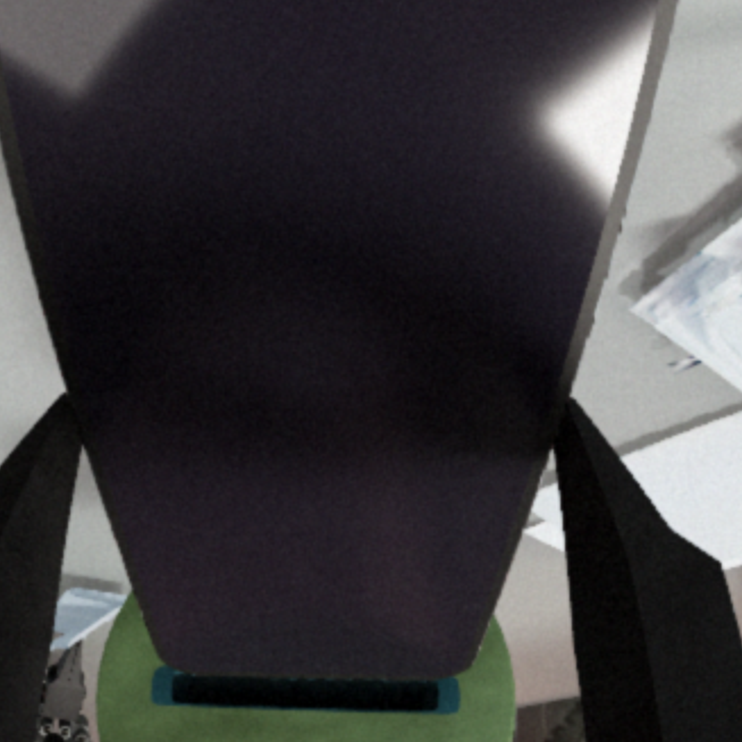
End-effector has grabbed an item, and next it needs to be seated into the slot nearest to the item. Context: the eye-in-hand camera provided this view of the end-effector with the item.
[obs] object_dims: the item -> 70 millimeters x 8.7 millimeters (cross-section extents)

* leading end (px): [316, 665]
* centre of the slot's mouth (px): [304, 690]
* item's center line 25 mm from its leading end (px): [316, 602]
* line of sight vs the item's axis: 29°

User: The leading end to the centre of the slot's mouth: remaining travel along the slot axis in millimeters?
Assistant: Hard to tell from nearly end-on: about 21 to 41 mm. A look from the side would settle it.
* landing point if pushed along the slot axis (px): [316, 690]

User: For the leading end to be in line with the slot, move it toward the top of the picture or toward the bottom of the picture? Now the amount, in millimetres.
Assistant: 0.0 mm

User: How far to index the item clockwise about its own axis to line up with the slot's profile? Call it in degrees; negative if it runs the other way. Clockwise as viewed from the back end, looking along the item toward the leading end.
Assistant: 0

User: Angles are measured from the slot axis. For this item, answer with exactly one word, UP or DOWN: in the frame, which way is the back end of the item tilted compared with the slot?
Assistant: UP

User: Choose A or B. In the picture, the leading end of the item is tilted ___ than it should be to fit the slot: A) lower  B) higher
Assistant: A
